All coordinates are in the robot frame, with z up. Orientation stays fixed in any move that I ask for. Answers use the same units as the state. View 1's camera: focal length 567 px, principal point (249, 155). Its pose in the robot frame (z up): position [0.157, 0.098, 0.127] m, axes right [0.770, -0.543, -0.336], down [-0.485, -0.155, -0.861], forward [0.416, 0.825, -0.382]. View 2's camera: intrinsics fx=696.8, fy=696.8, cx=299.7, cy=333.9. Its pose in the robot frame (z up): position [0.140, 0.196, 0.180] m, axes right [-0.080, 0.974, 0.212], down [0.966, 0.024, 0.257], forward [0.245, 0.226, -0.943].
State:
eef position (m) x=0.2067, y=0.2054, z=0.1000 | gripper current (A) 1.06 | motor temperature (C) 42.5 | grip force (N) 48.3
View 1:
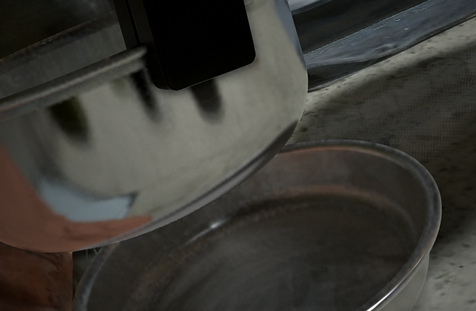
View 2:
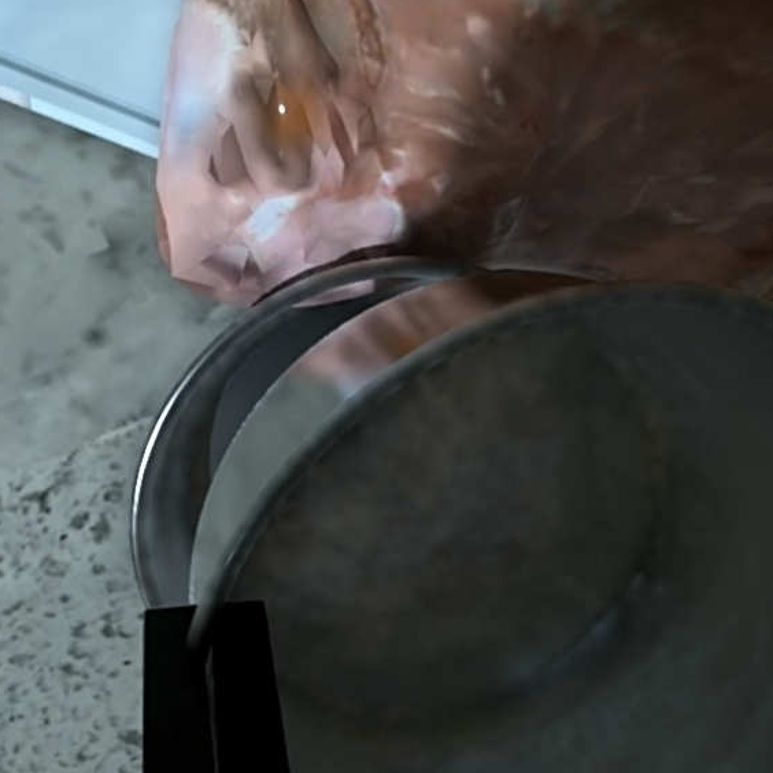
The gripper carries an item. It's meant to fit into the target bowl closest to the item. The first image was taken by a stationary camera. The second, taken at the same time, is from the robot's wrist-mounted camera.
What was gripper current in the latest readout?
1.06 A
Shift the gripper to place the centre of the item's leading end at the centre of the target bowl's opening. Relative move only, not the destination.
x=0.0210, y=0.0054, z=-0.0408
